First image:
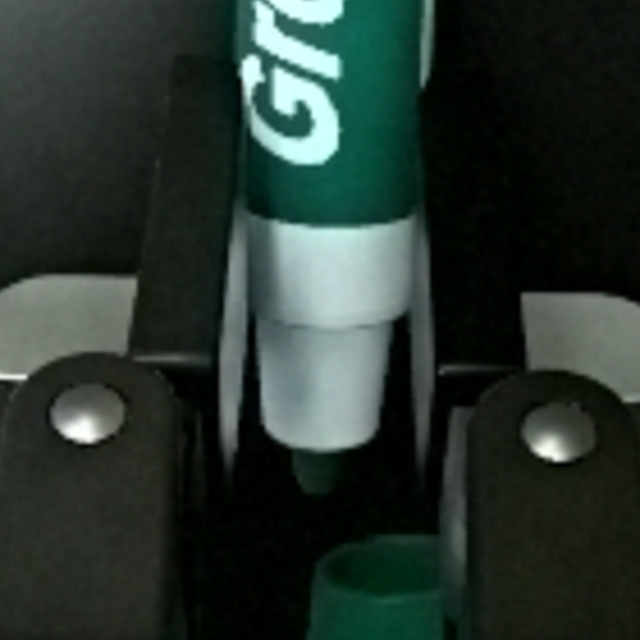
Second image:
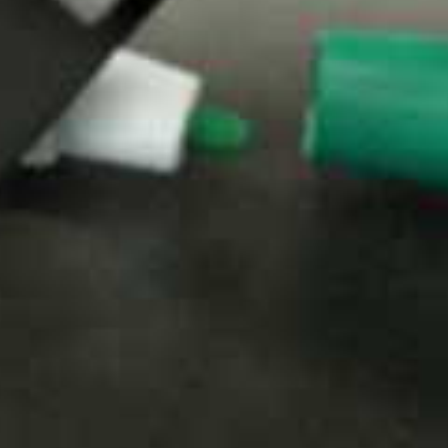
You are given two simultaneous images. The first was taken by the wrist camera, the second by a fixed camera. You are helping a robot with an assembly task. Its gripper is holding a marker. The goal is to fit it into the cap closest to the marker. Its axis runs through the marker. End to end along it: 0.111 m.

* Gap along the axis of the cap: 7.0 mm
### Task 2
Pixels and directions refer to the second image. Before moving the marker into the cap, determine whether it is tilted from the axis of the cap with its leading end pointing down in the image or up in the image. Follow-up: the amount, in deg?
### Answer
9° down
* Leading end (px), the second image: (248,141)
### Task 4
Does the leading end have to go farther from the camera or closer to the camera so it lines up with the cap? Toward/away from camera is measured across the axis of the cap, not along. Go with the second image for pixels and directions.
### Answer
Farther
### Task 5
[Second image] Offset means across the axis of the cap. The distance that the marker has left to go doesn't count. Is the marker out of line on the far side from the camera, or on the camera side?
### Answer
On the camera side, 5.6 mm.
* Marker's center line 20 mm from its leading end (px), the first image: (324,305)
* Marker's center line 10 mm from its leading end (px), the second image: (162,118)
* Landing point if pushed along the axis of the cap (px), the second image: (310,148)
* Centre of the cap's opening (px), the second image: (313,95)
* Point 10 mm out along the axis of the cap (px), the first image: (394,471)
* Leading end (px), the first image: (318,489)
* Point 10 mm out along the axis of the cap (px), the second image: (229,86)
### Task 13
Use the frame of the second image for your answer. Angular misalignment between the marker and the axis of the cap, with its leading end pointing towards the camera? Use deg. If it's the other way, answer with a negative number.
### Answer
+1
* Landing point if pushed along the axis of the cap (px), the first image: (321,552)
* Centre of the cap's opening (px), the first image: (398,564)
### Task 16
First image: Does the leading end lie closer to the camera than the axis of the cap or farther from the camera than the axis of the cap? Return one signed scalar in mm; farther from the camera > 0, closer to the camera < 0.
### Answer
+3.7
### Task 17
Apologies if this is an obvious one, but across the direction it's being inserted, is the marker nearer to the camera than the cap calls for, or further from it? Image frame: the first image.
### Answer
further
